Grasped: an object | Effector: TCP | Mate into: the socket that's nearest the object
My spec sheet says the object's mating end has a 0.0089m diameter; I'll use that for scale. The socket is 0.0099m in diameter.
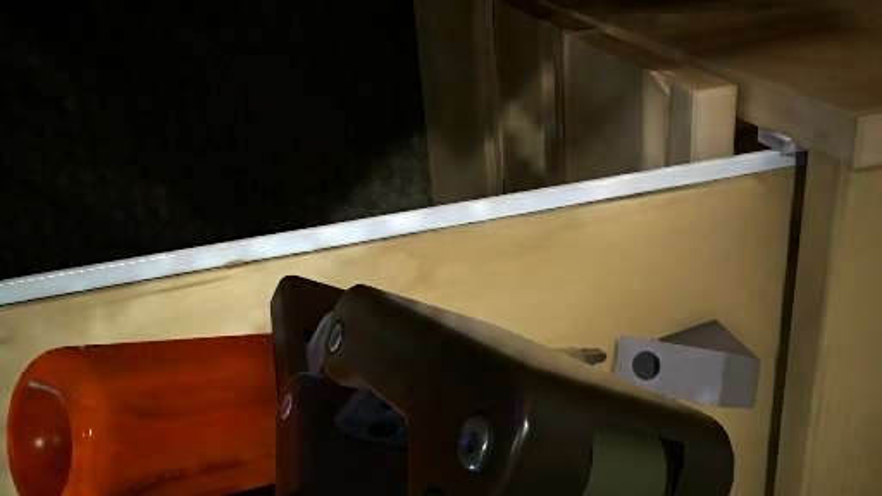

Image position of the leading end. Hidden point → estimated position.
(604, 355)

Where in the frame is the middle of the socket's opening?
(646, 365)

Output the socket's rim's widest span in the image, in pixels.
29

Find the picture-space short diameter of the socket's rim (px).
28

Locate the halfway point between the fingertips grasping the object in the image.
(287, 364)

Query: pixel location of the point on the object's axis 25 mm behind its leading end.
(567, 361)

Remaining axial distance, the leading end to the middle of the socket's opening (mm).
11 mm

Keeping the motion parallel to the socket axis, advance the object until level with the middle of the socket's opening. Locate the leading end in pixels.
(617, 357)

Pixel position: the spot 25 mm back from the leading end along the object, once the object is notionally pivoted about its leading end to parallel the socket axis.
(573, 350)

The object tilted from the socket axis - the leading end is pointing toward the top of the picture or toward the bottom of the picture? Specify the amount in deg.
8.3° up

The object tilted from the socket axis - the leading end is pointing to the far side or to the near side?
Near side

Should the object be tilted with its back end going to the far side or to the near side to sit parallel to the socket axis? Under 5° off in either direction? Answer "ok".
ok

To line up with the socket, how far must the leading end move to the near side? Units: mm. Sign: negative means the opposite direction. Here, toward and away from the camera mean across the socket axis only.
+11

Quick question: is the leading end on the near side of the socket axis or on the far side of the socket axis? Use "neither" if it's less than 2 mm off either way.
Far side
